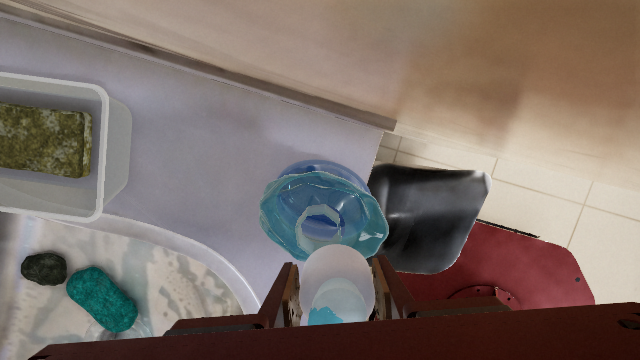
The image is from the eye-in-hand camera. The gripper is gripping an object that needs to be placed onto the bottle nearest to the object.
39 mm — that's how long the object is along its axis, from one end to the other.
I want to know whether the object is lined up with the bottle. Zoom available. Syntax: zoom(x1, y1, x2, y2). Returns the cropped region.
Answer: zoom(250, 150, 420, 320)
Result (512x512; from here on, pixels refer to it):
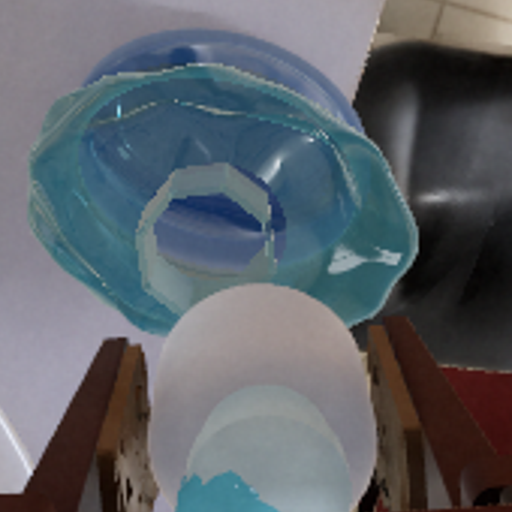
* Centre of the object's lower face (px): (260, 383)
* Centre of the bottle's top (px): (205, 254)
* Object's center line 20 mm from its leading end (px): (262, 443)
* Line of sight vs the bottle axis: 15 degrees
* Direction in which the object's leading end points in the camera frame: [0.02, -0.17, 0.99]
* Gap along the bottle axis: 34.8 mm
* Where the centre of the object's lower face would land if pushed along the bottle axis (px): (257, 310)
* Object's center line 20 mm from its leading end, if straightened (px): (261, 439)
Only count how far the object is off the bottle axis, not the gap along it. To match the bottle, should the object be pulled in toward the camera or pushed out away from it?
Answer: Pulled in
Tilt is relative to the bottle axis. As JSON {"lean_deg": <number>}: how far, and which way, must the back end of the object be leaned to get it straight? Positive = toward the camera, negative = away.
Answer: {"lean_deg": 2}
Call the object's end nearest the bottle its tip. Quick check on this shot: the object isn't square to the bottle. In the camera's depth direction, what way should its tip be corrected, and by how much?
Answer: Away from the camera, 2°
